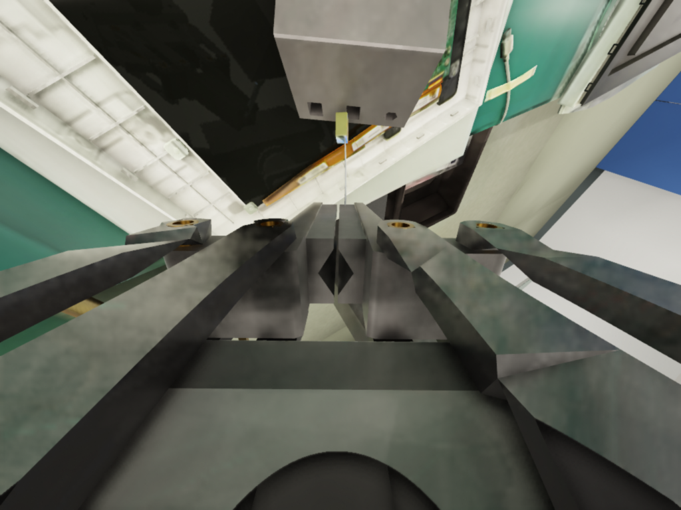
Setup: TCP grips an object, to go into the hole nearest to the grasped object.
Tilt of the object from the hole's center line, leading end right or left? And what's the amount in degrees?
left, 4.4 degrees
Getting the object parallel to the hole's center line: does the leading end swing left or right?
right
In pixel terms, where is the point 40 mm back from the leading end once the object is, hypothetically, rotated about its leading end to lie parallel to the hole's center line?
(335, 197)
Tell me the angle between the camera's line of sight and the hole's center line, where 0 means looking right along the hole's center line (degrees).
57.9 degrees
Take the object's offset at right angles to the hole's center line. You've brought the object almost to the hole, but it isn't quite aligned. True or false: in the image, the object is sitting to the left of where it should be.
True
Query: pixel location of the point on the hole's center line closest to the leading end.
(352, 117)
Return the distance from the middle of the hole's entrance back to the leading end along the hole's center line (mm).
2 mm
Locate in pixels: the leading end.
(342, 116)
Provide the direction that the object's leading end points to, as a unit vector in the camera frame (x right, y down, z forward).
[0.01, -1.00, -0.05]
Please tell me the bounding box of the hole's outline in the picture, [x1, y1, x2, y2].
[345, 105, 360, 119]
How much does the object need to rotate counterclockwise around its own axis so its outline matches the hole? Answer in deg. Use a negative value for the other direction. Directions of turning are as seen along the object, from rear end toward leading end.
-6.1
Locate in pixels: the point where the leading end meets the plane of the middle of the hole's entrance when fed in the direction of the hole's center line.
(342, 111)
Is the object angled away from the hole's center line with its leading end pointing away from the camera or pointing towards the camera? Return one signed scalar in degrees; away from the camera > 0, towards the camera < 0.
-0.6
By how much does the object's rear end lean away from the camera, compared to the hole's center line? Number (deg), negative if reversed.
0.6
